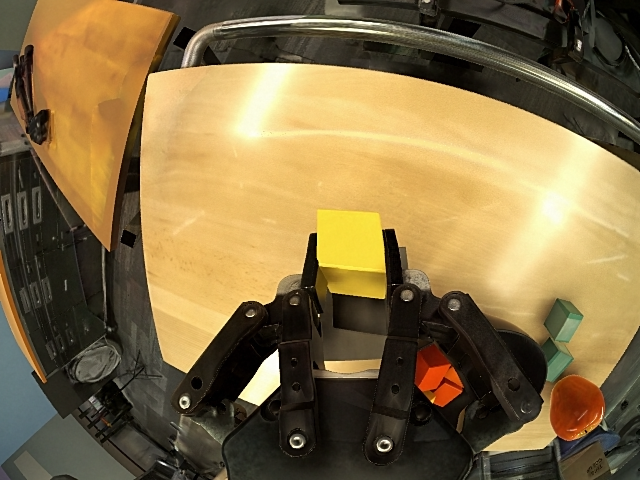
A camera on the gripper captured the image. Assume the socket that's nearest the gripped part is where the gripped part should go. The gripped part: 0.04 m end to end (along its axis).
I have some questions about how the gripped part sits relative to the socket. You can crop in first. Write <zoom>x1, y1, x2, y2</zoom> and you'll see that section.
<zoom>250, 200, 440, 390</zoom>
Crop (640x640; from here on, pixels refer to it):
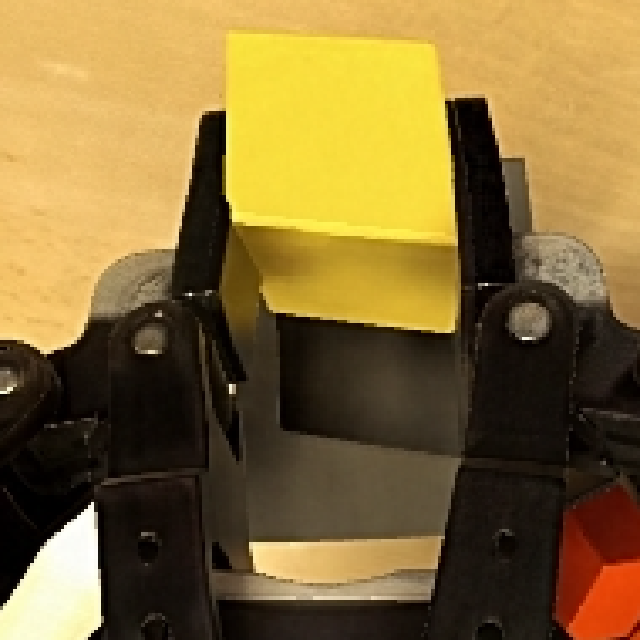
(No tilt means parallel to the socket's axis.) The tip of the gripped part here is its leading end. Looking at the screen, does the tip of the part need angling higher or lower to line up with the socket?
Higher
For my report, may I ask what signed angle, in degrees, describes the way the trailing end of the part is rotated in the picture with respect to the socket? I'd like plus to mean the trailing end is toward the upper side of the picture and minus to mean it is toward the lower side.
+5.6°
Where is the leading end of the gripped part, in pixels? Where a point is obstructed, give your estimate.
(356, 237)
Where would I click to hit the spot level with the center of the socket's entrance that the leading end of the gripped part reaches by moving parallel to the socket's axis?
(354, 247)
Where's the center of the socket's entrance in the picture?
(372, 348)
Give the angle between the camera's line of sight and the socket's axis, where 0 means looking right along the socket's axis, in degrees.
12.0
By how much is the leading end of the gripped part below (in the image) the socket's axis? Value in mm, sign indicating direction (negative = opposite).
-19
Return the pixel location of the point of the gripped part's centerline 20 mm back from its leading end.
(347, 188)
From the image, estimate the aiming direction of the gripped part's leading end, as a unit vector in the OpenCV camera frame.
[0.19, 0.49, 0.85]
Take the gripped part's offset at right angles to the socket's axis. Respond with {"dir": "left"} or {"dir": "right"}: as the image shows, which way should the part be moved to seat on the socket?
{"dir": "right"}
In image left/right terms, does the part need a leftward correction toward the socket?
No
